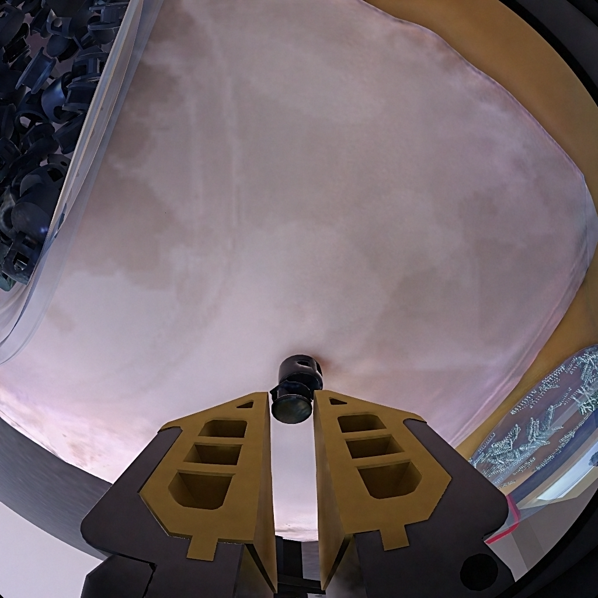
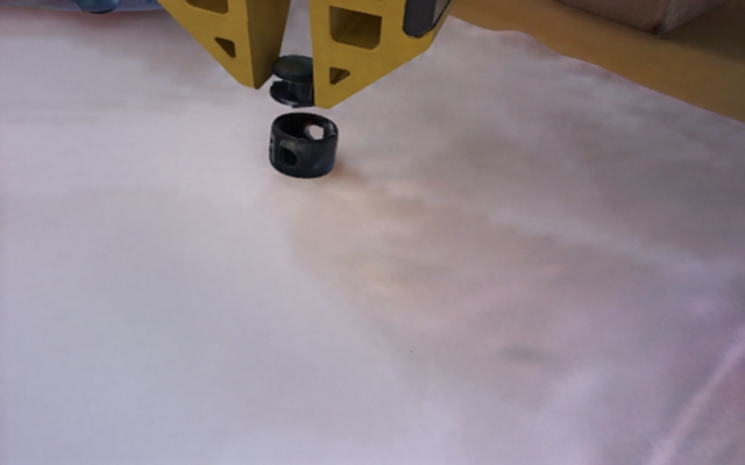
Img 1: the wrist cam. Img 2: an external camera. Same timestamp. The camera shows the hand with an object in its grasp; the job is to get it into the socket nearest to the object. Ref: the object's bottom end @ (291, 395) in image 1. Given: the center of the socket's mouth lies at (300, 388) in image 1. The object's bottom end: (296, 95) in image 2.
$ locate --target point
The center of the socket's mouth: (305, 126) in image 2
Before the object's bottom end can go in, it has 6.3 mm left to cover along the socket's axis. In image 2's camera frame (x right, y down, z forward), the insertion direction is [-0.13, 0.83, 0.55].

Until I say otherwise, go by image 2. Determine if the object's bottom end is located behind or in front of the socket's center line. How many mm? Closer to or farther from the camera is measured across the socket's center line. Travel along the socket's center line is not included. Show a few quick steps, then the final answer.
Image 2: leading end at (296, 95), socket at (305, 126)
Image 1: leading end at (291, 395), socket at (300, 388)
Let g be the gap along the axis, d the offset away from image 2's camera, and s the offset to the right in image 2
s ≈ -2.7 mm
In image 2 it looks 7.1 mm out along the axis: 0.9 g + 0.44 d = 7.1
In image 1 it looks 2.3 mm out along the axis: 0.66 g - 0.73 d - 0.18 s = 2.3
Solving: g = 6.3 mm, d = 3.2 mm
=> behind, 3.2 mm
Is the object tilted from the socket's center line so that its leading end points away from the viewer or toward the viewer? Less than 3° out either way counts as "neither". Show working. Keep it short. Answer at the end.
If it were straight, the object would be seen about 66° from end-on
It's seen about 64° from end-on
Its tail end leans 66 - 64 = 2° toward the viewer, so its leading end points away from the viewer
=> neither
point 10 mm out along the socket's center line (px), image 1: (302, 407)
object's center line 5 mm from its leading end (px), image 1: (291, 405)
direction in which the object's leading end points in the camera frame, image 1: [-0.05, -0.42, 0.90]
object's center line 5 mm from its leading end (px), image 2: (298, 76)
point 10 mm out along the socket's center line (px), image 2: (309, 87)
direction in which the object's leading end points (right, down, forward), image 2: [-0.13, 0.81, 0.57]
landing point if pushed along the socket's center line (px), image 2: (294, 119)
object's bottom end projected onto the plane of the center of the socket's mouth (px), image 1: (290, 383)
